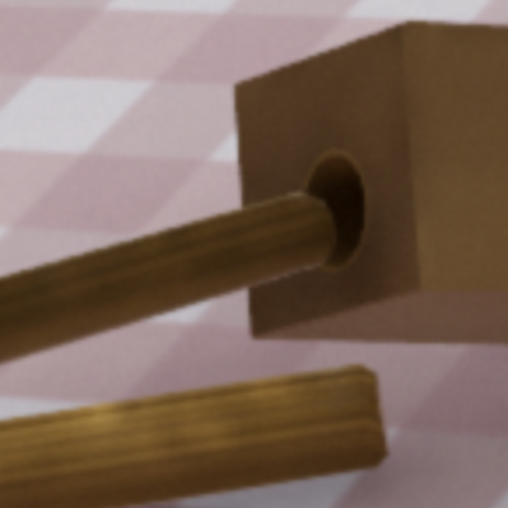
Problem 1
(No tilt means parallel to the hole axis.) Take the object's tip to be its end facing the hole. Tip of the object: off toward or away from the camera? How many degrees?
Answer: Toward, 5°
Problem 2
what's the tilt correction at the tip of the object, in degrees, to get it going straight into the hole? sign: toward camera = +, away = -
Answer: -5°
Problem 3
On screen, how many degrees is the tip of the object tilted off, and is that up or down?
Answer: 17°, up
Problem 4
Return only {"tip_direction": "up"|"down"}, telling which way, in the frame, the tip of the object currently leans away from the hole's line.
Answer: {"tip_direction": "up"}
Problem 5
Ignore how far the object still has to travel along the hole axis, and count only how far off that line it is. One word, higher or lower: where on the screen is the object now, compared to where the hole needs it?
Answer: lower
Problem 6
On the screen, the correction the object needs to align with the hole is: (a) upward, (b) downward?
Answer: (a) upward
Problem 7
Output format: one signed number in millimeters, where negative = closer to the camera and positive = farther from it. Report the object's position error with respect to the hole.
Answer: -2
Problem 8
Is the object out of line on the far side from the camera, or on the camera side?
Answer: On the camera side, 2 mm.
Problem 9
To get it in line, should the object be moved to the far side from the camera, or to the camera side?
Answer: To the far side from the camera, 2 mm.
